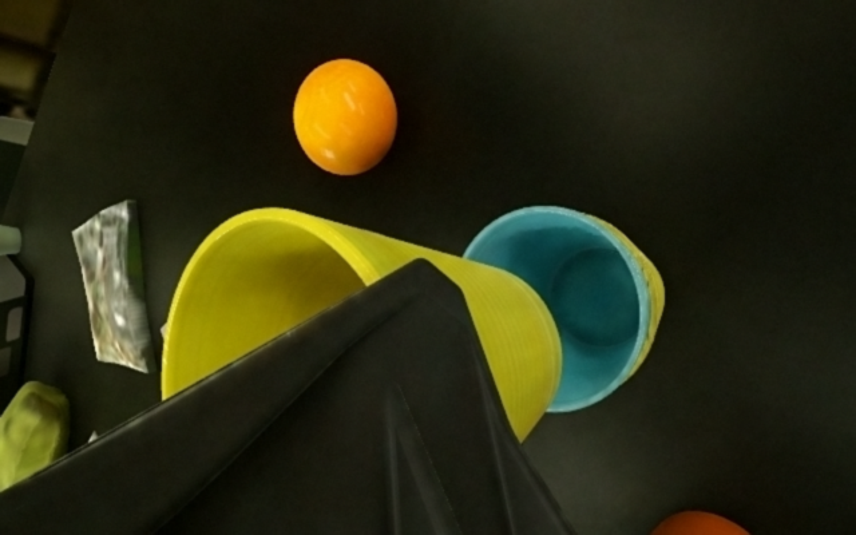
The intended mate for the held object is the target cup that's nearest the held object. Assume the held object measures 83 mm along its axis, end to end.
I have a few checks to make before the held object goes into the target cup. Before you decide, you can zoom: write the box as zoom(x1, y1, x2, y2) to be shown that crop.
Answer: zoom(300, 55, 780, 535)
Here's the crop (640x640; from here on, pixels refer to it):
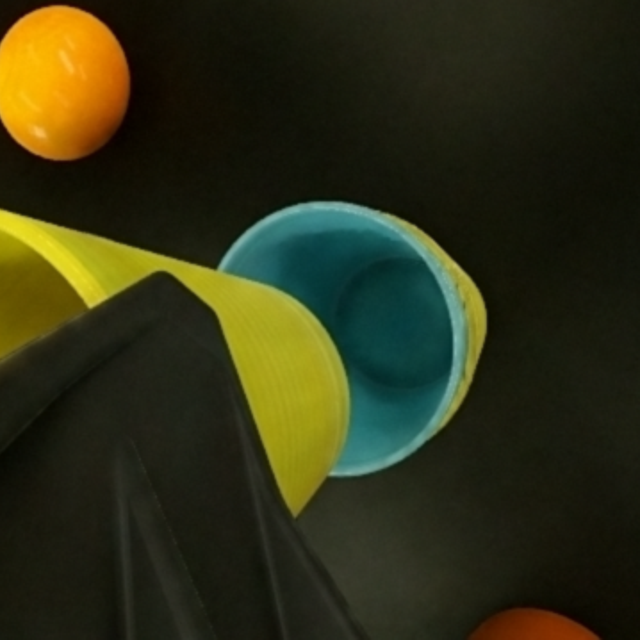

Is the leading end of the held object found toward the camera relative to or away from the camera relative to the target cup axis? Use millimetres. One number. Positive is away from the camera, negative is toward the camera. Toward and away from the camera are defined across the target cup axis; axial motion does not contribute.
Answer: 7.0

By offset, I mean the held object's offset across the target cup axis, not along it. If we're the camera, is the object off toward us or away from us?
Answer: away from us

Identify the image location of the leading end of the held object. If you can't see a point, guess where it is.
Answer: (242,392)

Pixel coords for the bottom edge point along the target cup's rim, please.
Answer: (352,468)

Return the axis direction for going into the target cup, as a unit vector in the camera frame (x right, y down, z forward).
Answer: [0.59, -0.01, 0.81]

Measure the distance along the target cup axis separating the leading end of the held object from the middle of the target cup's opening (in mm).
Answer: 35.1 mm

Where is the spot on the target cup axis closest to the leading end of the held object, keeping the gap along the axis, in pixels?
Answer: (257,349)

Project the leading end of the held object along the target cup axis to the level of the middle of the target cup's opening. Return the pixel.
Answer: (303,374)

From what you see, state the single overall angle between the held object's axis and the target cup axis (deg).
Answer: 0°
